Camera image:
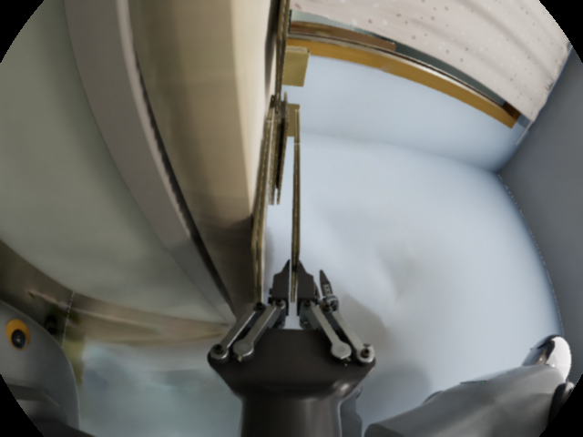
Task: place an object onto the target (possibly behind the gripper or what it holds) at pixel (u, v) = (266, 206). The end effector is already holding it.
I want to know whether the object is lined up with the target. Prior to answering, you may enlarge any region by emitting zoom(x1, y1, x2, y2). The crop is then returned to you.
zoom(90, 0, 450, 360)
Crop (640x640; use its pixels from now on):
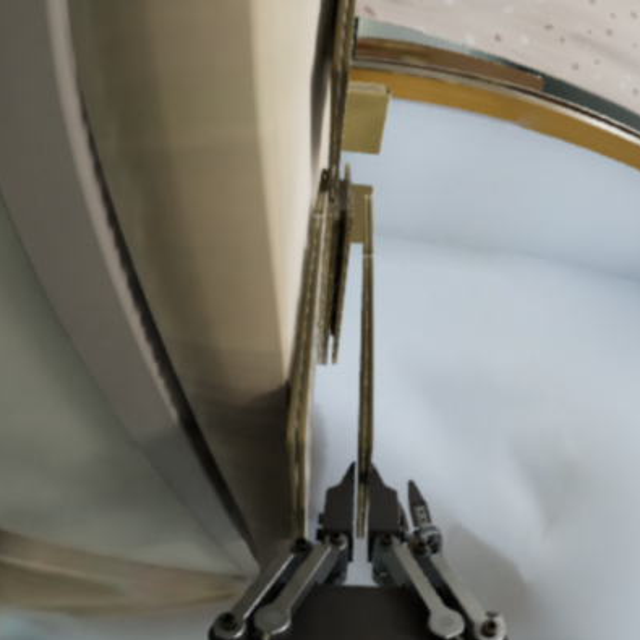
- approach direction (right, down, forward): [-0.99, -0.05, -0.10]
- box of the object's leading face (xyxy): [355, 195, 363, 539]
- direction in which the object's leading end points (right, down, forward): [-1.00, -0.02, 0.01]
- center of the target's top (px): [314, 366]
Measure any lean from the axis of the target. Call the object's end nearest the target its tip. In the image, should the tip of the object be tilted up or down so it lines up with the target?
up
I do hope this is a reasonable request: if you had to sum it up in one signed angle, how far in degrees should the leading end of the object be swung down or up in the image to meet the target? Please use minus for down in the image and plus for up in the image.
+2°
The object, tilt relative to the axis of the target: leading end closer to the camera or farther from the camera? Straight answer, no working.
farther
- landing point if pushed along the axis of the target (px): [314, 367]
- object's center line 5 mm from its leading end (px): [366, 370]
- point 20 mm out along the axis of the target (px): [341, 368]
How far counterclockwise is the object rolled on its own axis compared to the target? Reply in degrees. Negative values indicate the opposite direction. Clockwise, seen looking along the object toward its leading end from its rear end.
+7
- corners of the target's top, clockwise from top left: [330, 166], [305, 587], [306, 436], [316, 347]
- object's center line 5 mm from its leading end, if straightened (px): [366, 370]
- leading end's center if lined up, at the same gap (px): [359, 369]
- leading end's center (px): [359, 370]
